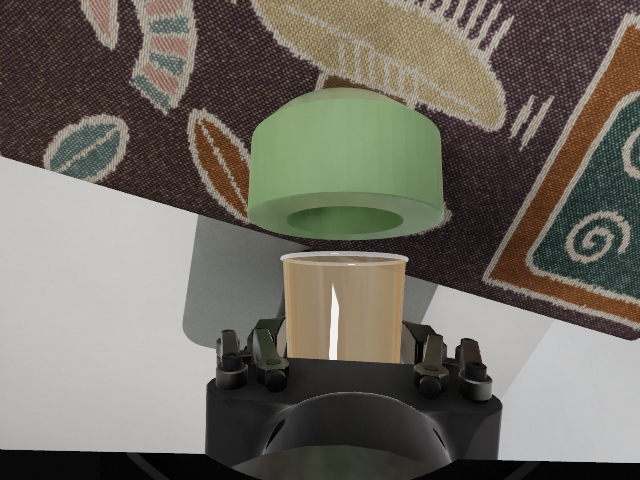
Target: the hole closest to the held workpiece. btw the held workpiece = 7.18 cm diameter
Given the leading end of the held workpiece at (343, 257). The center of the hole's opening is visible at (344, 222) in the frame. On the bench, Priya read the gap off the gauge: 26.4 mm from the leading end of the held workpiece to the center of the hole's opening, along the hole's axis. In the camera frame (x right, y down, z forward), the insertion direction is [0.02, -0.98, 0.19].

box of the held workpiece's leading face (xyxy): [280, 250, 408, 262]
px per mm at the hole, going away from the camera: 0.4
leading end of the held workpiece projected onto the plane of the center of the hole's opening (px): (344, 212)
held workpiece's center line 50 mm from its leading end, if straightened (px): (343, 348)
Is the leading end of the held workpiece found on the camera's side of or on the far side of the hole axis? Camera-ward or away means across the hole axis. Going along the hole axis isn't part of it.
camera's side
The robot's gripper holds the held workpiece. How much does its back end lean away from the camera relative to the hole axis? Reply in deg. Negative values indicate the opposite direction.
3
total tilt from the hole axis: 3°
